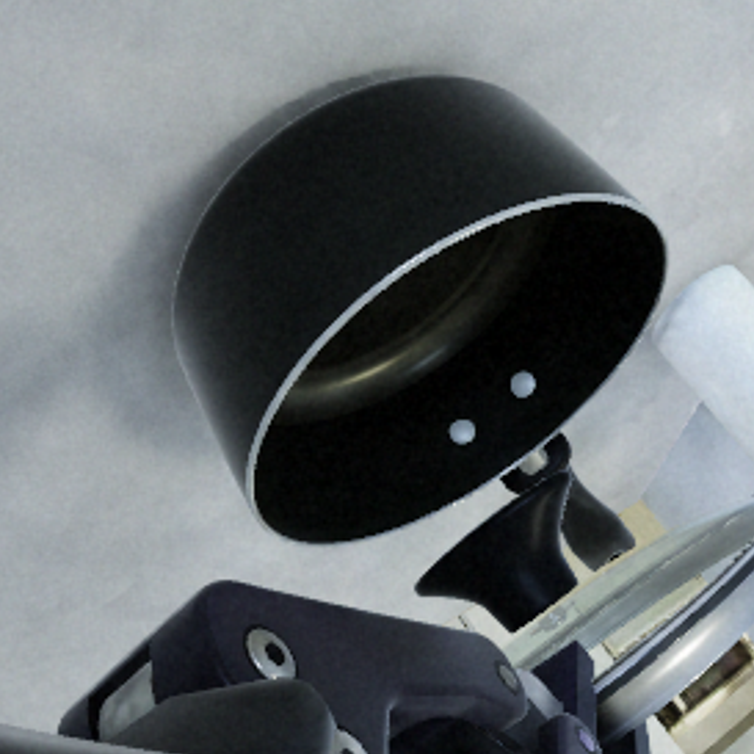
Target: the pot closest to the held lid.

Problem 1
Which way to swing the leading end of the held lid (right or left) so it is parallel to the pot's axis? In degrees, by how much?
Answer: 0°
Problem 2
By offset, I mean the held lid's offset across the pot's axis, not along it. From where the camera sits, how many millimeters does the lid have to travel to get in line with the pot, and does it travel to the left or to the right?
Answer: 23.0 mm, to the right
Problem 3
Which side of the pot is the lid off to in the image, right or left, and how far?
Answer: Left, 23.0 mm
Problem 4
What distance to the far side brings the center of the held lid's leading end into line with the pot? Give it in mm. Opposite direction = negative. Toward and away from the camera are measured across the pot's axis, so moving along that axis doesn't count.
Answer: -0.6
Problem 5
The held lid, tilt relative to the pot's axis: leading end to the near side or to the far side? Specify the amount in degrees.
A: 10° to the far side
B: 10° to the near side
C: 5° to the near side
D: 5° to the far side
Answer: B
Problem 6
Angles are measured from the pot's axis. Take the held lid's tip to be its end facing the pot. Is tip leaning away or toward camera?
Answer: toward
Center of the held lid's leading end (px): (481, 524)
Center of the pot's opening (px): (477, 397)
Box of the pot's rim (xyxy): [254, 202, 666, 546]
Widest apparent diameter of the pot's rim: 488 px
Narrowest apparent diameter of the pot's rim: 219 px
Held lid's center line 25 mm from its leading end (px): (529, 588)
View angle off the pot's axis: 65°
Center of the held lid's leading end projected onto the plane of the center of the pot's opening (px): (421, 439)
